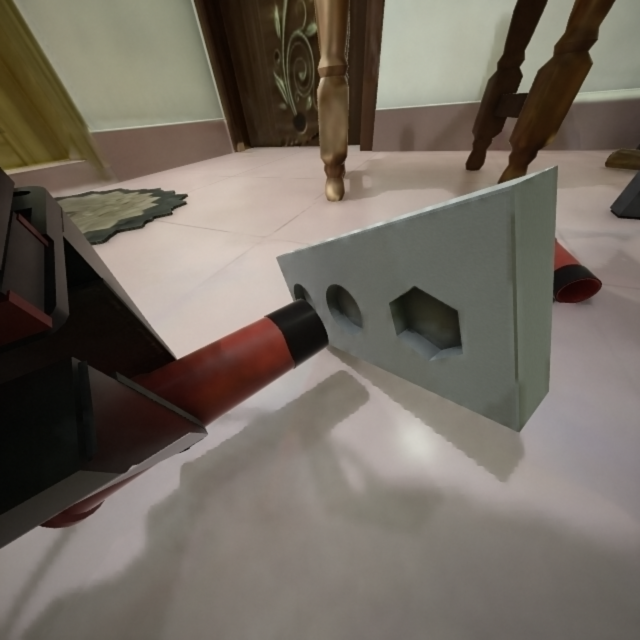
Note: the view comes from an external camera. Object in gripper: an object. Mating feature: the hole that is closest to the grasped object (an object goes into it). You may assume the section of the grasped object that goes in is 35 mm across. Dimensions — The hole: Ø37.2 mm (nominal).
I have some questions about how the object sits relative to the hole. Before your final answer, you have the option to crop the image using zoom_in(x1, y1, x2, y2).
zoom_in(150, 180, 410, 440)
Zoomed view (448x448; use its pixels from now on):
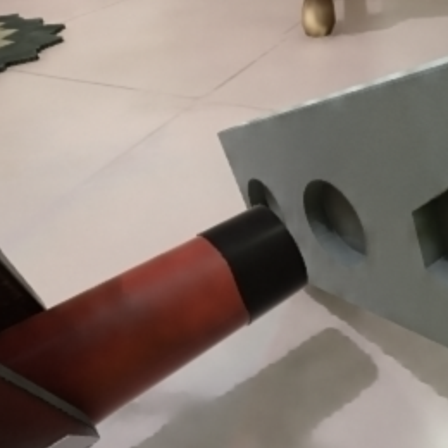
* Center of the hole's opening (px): x=332, y=224
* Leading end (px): x=279, y=247
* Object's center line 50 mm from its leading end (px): x=150, y=321
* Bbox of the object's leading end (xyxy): [254, 204, 308, 288]
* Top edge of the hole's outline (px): x=308, y=182
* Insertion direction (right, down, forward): [0.81, -0.45, 0.38]
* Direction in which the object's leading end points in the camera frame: [0.81, -0.47, 0.35]
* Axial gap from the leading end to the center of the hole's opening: 22.9 mm
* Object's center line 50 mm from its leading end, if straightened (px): x=148, y=319
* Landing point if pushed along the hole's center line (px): x=328, y=220
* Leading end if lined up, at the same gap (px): x=283, y=251
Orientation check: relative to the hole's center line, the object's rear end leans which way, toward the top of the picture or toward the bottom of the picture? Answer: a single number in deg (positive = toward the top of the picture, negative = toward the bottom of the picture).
-1
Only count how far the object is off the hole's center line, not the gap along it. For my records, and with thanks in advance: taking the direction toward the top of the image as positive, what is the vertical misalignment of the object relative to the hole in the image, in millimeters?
+2.2 mm
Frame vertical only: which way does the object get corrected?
Toward the bottom
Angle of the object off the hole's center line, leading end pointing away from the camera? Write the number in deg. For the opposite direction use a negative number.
-2
